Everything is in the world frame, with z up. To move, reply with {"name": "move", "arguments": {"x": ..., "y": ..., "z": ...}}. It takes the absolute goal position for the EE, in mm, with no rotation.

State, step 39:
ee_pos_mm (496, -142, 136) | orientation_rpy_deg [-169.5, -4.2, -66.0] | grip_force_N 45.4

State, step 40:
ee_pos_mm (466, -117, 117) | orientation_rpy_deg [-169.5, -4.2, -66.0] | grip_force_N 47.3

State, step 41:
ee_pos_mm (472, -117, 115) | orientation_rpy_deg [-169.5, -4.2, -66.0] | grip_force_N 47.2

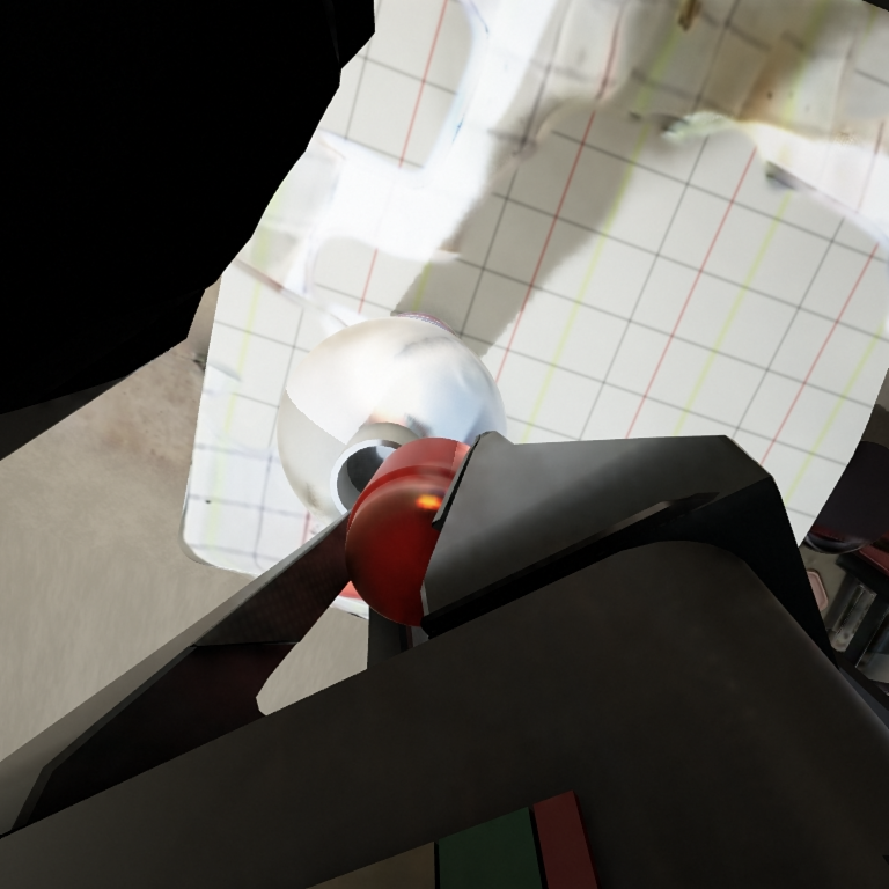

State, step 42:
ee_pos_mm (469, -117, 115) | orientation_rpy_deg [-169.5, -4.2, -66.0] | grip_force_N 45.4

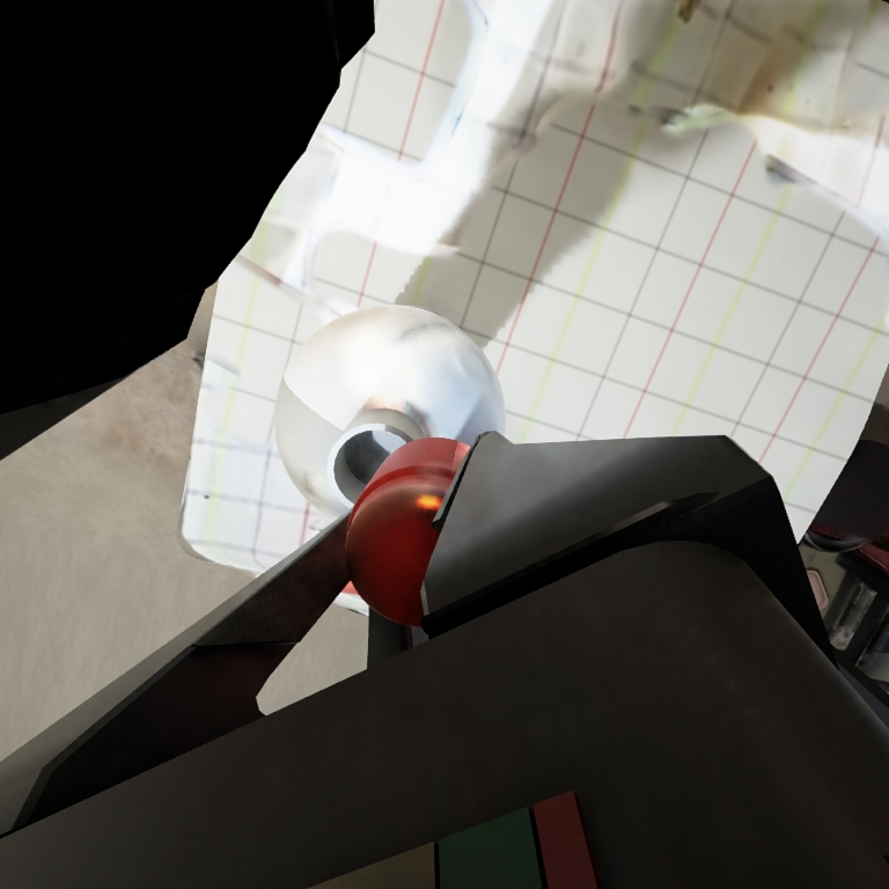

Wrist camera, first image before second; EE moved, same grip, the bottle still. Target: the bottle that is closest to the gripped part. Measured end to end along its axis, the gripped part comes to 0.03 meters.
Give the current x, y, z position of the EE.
(469, -117, 115)

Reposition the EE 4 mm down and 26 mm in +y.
{"name": "move", "arguments": {"x": 469, "y": -91, "z": 111}}

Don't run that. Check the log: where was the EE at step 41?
(472, -117, 115)
